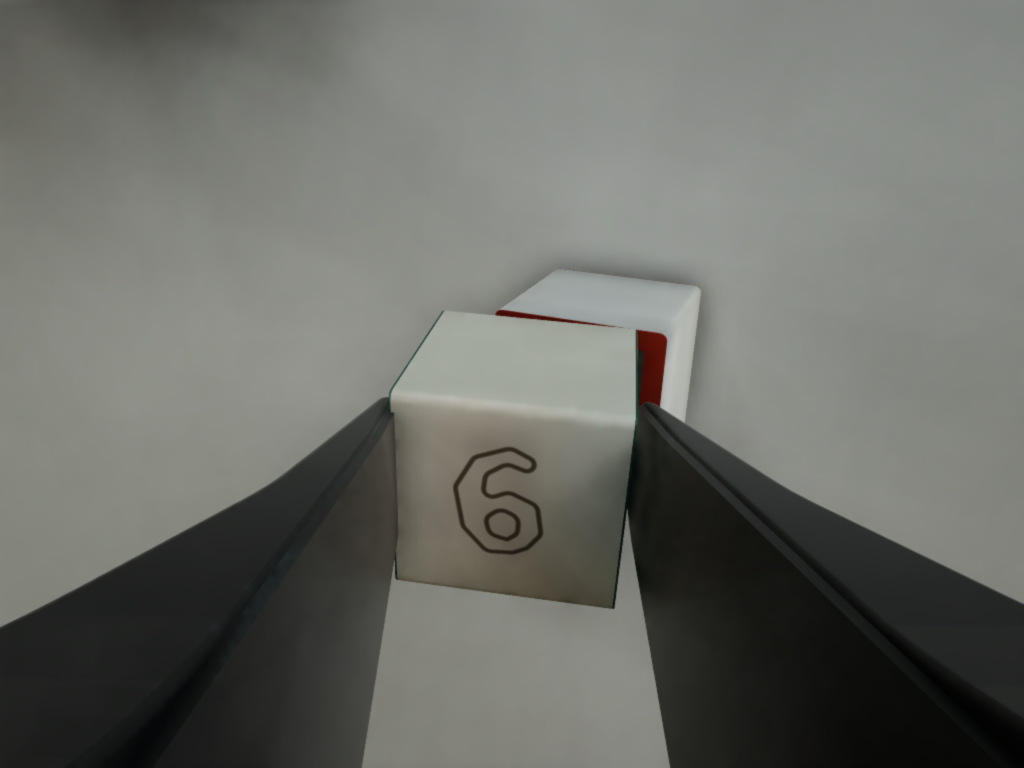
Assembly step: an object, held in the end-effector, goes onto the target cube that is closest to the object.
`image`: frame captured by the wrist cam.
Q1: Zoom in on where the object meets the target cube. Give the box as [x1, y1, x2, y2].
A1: [300, 160, 710, 570]
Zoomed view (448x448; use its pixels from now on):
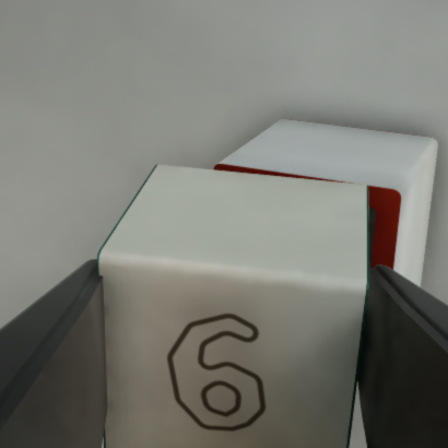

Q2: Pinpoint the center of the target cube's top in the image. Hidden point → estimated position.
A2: (297, 266)

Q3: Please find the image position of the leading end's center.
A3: (256, 264)

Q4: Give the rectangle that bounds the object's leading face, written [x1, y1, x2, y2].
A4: [157, 161, 370, 359]

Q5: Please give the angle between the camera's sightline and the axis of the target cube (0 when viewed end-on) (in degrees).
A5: 29°

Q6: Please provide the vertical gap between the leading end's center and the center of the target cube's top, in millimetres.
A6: 7.6 mm

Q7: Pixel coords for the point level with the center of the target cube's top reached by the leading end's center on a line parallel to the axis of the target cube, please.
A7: (274, 246)

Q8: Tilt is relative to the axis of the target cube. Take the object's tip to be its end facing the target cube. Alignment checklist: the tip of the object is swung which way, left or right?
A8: left

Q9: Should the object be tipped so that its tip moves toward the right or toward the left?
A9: Its tip should move toward the right.

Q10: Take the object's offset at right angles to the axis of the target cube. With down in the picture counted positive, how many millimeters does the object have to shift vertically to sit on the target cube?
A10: 2.7 mm

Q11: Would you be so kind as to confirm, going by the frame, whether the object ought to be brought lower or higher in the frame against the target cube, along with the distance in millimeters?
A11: Lower, 2.7 mm

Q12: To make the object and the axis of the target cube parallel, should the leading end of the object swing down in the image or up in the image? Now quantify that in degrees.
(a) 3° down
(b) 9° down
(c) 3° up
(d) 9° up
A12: a

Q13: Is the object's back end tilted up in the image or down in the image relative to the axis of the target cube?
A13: Down

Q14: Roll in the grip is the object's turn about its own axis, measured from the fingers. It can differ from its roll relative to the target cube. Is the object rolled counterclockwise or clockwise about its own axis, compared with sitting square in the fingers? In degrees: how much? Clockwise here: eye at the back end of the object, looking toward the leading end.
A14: 0°

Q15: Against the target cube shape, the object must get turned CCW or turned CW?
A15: CCW

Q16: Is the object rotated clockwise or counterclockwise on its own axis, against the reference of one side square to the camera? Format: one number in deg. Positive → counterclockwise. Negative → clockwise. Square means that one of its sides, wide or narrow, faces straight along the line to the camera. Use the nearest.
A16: 10
